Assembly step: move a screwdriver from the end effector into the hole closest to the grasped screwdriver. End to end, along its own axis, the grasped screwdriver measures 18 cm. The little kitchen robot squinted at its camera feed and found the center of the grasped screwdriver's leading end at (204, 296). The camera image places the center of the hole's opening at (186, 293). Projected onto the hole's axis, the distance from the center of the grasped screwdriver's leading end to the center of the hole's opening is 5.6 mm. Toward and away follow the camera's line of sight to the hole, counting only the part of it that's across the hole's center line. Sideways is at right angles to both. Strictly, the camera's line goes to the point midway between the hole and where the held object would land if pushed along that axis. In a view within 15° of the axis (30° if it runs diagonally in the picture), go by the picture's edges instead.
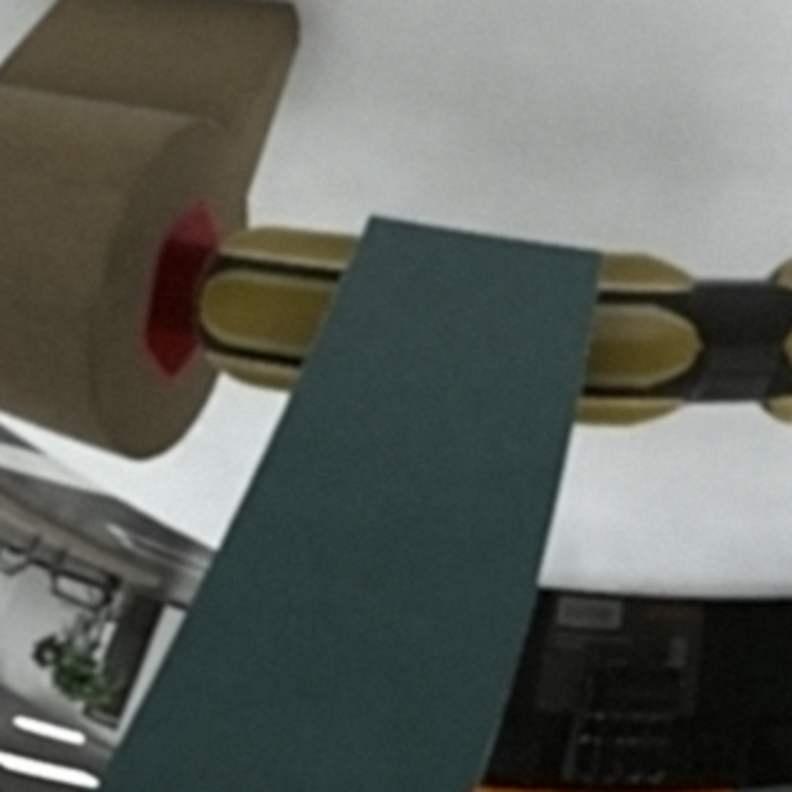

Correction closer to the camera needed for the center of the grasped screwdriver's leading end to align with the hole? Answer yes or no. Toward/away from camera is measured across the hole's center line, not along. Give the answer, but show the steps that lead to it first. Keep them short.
Leading end at (204, 296), hole at (186, 293)
Gap along the axis ≈ 5.6 mm
Pushed straight in, it lands at (164, 287)
Its miss has a component of 22.3 px closer to the camera
Scale that way ≈ 2.95 px/mm
Offset = 22.3 / 2.95 = 7.6 mm
=> No

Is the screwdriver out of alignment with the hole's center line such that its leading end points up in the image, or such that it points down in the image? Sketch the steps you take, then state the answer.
Leading end at (204, 296)
50 mm back along its center line: (609, 339)
If it were straight, that would be at (606, 357)
The difference has a component of 17.7 px up in the image
At about 8.39 px/mm, that's 17.7 / 8.39 = 2.1 mm
Its tail end leans asin(2.1 / 50) = 2° that way, so its leading end points down in the image
=> Down

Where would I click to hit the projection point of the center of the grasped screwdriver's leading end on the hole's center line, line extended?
(223, 302)
